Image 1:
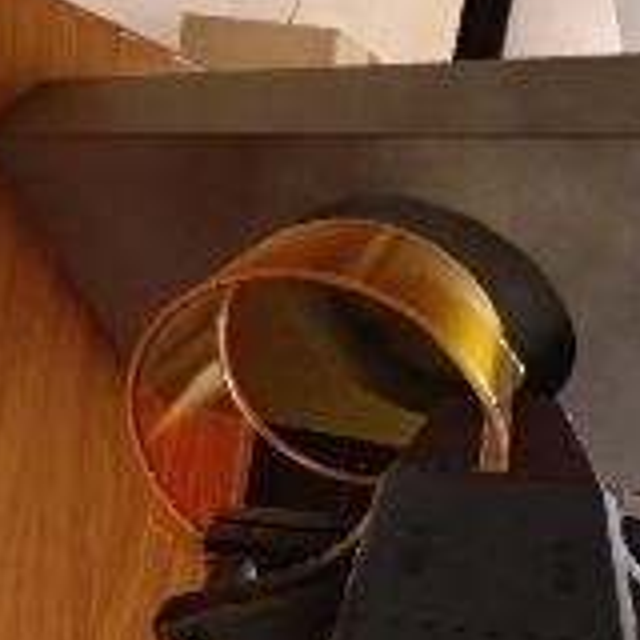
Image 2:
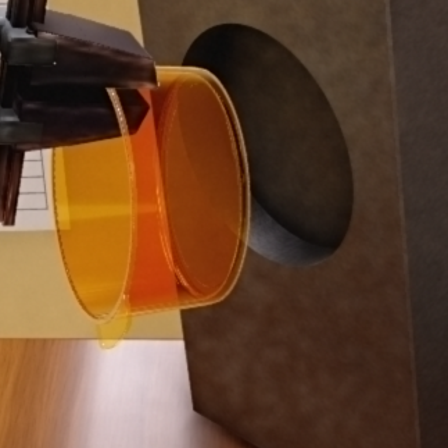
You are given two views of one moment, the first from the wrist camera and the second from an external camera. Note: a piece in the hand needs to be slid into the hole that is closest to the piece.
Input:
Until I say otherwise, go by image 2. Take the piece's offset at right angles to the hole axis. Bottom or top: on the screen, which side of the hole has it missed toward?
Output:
bottom
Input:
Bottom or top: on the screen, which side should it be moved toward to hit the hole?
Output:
top
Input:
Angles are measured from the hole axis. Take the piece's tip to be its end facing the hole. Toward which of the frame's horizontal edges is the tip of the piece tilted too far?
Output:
Toward the bottom edge
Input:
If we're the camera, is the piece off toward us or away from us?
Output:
away from us
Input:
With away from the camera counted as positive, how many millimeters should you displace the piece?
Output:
-9 mm
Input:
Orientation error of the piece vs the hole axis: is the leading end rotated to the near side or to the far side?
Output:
Near side
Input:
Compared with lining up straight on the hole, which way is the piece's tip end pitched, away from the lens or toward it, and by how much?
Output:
Toward the lens, 10°
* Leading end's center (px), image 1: (359,362)
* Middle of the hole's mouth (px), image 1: (419,324)
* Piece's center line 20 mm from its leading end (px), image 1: (337,403)
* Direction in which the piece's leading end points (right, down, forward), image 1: [0.22, -0.49, 0.85]
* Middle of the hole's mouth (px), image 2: (260,147)
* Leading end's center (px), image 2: (204,185)
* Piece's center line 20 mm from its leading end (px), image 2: (147,189)
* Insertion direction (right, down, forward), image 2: [0.77, -0.35, 0.53]
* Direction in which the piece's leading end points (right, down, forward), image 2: [0.94, -0.06, 0.35]
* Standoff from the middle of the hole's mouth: 21 mm
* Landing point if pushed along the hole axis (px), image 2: (251,163)
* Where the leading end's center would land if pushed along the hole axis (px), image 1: (389,306)
